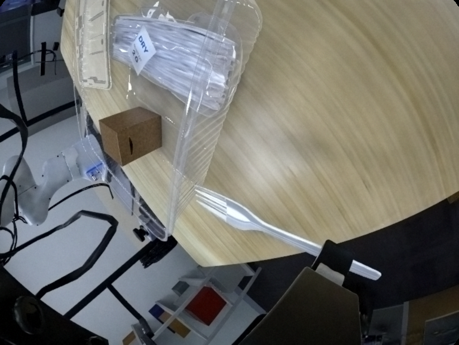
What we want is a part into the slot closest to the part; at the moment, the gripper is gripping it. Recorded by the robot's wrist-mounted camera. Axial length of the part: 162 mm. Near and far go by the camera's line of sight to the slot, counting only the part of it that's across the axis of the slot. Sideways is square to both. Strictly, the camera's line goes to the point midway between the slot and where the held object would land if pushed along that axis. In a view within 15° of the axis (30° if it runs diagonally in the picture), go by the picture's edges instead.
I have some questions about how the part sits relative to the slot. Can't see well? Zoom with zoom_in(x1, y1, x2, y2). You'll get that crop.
zoom_in(110, 80, 330, 300)
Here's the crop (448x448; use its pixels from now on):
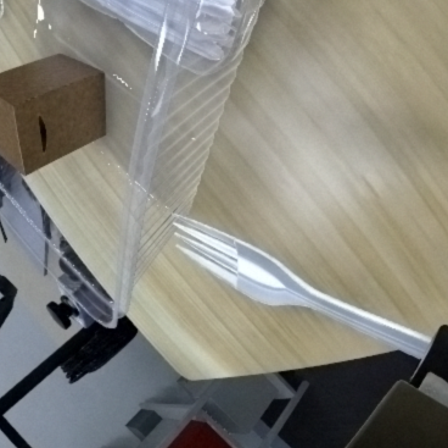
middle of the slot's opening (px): (43, 133)
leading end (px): (173, 228)
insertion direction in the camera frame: [-0.83, -0.43, 0.36]
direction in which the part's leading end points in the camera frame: [-0.79, -0.31, 0.52]
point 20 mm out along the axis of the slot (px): (60, 145)
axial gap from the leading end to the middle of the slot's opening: 126.1 mm
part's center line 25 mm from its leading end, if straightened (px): (219, 257)
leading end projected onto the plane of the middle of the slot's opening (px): (24, 128)

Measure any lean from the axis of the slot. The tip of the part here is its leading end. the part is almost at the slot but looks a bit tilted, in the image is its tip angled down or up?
its tip is angled down.

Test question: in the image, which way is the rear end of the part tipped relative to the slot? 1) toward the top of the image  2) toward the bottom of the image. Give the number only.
1

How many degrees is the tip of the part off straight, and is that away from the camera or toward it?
11°, away from the camera

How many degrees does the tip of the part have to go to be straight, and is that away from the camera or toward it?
11°, toward the camera

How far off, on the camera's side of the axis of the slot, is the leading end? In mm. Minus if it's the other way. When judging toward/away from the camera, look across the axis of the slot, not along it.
16.1
